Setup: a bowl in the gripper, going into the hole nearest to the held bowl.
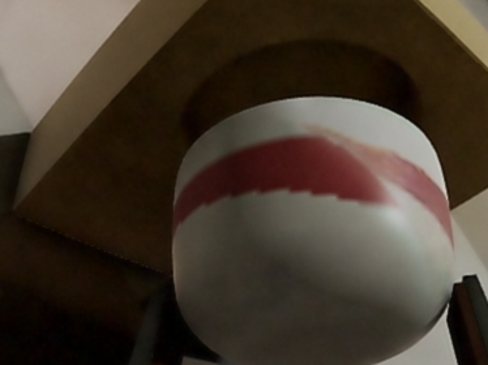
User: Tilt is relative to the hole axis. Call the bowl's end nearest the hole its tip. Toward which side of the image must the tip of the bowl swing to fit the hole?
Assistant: Left
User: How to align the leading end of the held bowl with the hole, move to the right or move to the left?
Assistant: Right
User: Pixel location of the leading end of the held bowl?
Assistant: [308, 189]
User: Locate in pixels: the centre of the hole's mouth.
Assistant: [302, 135]
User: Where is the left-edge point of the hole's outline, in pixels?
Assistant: [182, 153]
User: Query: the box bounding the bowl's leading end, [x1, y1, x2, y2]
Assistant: [178, 94, 438, 254]
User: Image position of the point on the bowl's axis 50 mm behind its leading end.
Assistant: [319, 349]
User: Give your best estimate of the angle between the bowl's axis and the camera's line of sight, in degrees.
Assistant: 54 degrees
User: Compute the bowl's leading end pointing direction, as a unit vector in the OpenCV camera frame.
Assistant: [-0.01, -0.72, 0.69]
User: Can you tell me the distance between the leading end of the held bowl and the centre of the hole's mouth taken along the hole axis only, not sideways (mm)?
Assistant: 20.7 mm
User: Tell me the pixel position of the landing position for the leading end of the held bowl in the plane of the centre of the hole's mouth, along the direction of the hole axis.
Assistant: [301, 137]
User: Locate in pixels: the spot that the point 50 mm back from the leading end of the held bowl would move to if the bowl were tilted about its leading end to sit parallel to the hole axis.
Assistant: [331, 348]
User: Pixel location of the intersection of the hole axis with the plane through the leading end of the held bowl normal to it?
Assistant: [310, 187]
